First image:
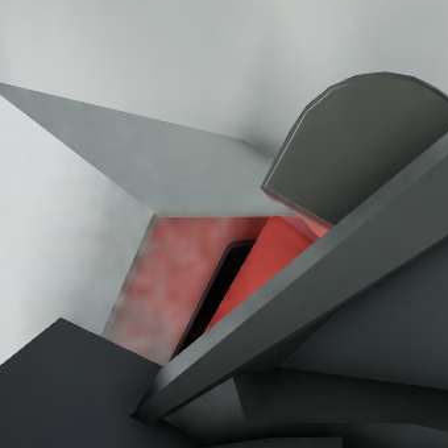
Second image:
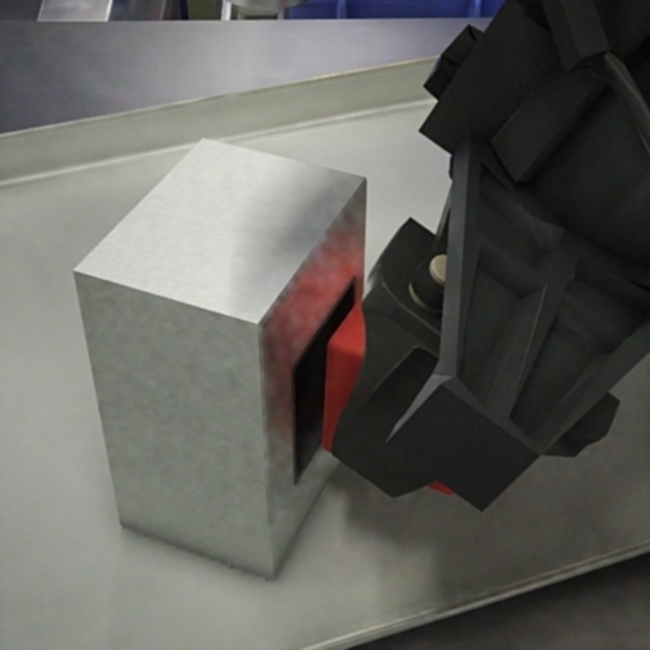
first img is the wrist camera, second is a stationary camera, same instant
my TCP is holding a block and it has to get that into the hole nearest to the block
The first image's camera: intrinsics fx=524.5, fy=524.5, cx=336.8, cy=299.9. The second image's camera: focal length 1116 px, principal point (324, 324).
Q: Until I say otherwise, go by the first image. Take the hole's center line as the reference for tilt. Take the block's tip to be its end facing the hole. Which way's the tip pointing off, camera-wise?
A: Toward the camera.

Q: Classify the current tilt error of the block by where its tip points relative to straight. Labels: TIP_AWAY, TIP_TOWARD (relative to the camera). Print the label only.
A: TIP_TOWARD

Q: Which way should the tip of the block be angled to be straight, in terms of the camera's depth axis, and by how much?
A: Away from the camera, 2°

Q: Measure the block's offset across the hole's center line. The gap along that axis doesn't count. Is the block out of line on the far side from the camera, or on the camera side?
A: On the camera side, 4.5 mm.

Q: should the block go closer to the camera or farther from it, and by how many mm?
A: farther from the camera, 4.5 mm

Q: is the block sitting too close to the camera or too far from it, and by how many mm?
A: too close to the camera, 4.5 mm

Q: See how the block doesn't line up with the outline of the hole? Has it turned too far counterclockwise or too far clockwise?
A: clockwise

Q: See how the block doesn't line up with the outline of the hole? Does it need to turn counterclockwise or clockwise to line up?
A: counterclockwise

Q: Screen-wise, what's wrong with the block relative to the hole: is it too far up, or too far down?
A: It's too far up on the screen.

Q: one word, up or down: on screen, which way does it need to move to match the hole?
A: down

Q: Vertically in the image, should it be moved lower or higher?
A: Lower
